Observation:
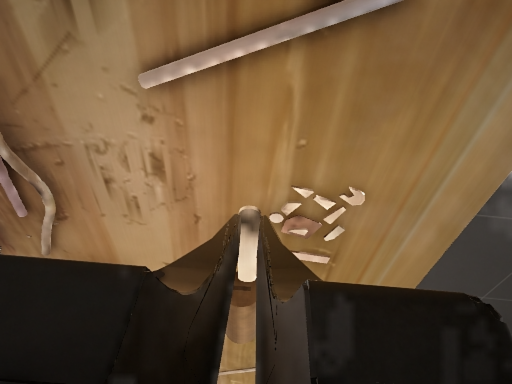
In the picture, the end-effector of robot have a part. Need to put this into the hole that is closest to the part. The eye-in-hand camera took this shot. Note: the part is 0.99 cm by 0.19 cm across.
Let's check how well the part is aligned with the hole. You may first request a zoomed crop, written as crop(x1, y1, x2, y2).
crop(210, 210, 310, 310)
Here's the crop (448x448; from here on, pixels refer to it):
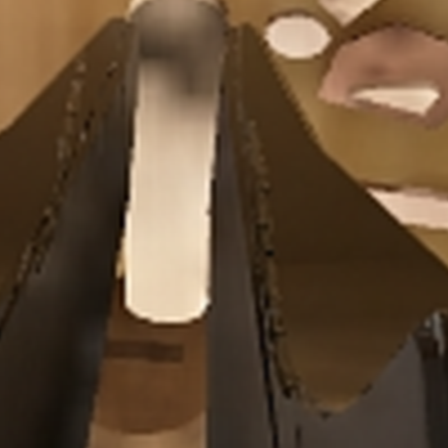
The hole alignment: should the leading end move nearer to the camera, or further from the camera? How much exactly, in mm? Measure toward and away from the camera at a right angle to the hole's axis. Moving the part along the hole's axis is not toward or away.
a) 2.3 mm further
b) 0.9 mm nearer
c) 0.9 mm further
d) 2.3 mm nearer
a
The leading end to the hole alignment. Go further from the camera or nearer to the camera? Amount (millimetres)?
Further, 2.3 mm
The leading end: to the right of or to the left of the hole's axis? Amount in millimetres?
Right, 2.7 mm
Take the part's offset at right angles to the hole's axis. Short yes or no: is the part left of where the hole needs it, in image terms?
No
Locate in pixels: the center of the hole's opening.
[142, 350]
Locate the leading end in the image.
[165, 316]
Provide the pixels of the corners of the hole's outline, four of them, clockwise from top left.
[102, 338], [184, 344], [182, 363], [100, 356]
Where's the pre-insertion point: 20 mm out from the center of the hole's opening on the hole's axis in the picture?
[143, 267]
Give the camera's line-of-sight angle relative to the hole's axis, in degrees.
28.4 deg
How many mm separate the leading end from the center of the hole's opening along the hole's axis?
12.8 mm
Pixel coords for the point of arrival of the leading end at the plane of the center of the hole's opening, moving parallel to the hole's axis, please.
[163, 366]
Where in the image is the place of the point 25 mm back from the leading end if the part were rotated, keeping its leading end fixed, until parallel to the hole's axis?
[168, 200]
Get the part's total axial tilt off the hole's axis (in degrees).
0.7 deg
